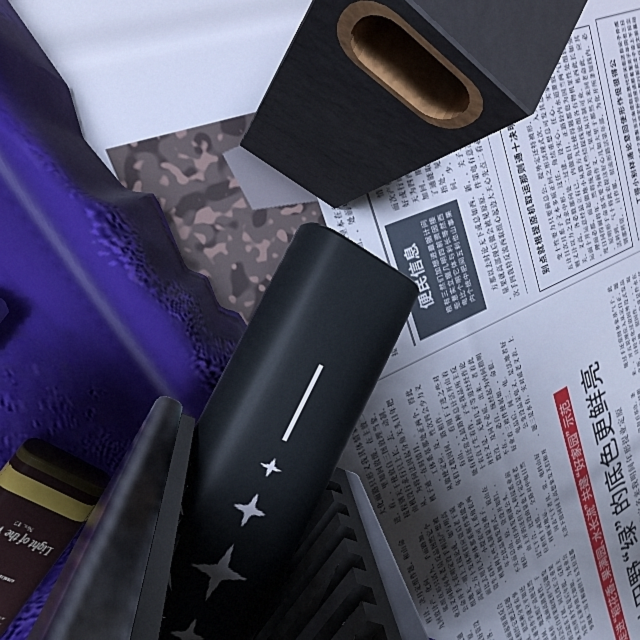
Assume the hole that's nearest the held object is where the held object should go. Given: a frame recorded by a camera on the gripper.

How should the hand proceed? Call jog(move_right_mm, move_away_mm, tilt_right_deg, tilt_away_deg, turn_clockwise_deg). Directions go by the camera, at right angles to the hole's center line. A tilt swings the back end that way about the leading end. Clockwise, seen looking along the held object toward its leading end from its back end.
jog(-6.4, 0.2, 0, 0, 0)
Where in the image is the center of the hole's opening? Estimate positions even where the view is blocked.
[410, 72]
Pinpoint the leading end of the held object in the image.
[361, 258]
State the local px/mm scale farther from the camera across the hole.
4.5
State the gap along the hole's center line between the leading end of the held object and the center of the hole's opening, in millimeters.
30.1
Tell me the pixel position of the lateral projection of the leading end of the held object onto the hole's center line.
[323, 238]
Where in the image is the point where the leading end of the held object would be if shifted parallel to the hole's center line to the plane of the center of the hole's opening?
[446, 90]
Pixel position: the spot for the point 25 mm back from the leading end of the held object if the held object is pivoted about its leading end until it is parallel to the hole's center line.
[285, 409]
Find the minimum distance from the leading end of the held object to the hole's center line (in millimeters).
6.4
